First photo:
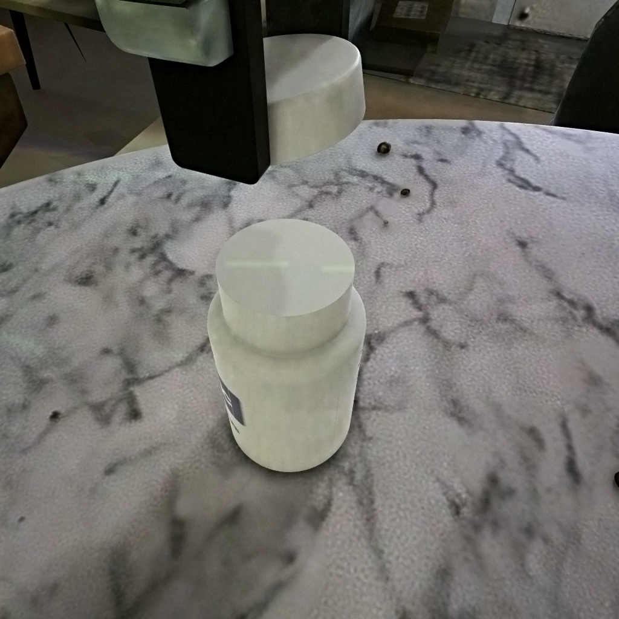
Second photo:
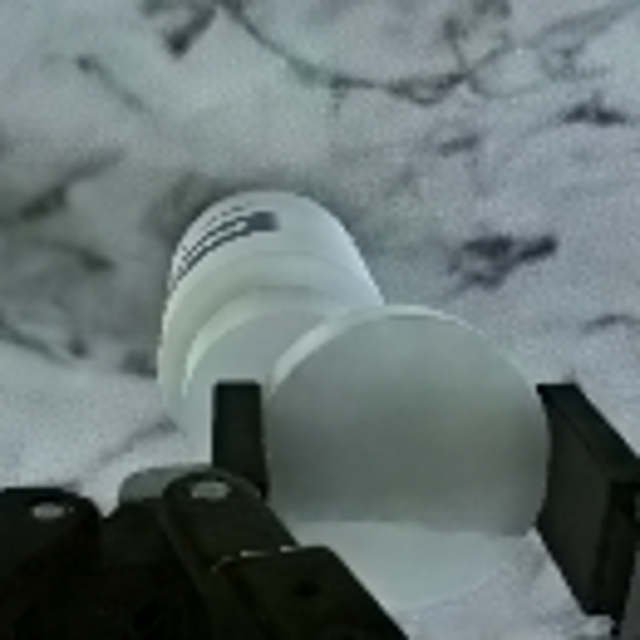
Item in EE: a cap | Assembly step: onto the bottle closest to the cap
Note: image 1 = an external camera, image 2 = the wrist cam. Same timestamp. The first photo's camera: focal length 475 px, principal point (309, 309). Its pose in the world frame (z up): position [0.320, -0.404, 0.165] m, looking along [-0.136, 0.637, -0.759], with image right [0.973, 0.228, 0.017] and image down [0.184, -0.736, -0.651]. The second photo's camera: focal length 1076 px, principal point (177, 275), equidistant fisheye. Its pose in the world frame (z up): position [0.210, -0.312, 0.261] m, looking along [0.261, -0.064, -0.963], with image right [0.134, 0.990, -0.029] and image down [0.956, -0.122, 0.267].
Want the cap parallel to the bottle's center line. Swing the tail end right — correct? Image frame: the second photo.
No
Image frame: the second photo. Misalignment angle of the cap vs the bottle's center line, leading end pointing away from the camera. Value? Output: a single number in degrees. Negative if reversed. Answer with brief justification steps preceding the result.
If it were straight, the cap would be seen about 26° from end-on
It's seen about 17° from end-on
Its tail end leans 26 - 17 = 9° towards the camera, so its leading end points away from the camera
=> 9
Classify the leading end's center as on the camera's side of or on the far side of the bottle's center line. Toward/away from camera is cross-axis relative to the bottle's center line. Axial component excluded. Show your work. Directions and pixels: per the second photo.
The second photo: leading end at (390, 447), bottle at (288, 412)
The first photo: leading end at (274, 121), bottle at (285, 262)
Let g be the gap along the axis, d the offset away from the second photo's camera, and s the offset to the right in the second photo
s ≈ 15.8 mm
In the second photo it looks 8.7 mm out along the axis: 0.39 g + 0.92 d - 0.09 s = 8.7
In the first photo it looks 36.2 mm out along the axis: 0.72 g - 0.09 d + 0.69 s = 36.2
Solving: g = 34.7 mm, d = -3.7 mm
=> Camera's side
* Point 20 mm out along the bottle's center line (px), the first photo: (284, 206)
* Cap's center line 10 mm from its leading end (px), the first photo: (266, 81)
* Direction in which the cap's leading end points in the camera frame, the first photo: [0.15, 0.69, 0.71]
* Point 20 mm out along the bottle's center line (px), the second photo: (295, 455)
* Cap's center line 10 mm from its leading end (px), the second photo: (401, 464)
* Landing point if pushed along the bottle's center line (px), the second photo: (362, 372)
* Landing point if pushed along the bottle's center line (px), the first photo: (278, 226)
